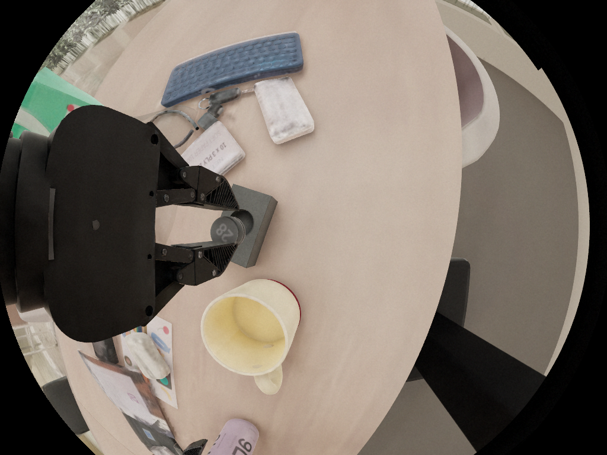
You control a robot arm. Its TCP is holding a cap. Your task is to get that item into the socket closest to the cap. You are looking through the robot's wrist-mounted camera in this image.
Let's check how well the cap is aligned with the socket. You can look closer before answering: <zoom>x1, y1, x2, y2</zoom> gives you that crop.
<zoom>200, 180, 300, 280</zoom>
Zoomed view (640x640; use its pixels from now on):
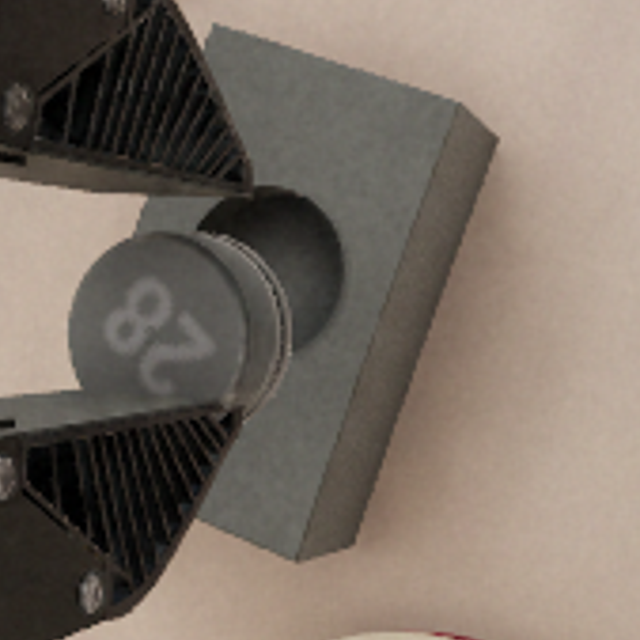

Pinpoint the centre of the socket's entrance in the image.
(261, 272)

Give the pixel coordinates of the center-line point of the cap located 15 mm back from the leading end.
(159, 335)

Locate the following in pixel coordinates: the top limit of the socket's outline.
(279, 186)

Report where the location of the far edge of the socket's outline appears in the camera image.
(184, 257)

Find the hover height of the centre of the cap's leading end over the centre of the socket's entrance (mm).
42.0 mm

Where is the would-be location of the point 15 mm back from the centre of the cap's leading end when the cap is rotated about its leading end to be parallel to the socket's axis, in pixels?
(157, 327)

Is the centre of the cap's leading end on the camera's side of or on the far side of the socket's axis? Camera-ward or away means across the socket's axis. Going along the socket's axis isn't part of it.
Camera's side

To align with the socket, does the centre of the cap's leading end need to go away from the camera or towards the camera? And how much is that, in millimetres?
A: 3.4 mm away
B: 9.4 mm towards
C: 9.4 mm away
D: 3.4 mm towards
C

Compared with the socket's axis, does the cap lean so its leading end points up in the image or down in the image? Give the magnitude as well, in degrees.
Up, 4°
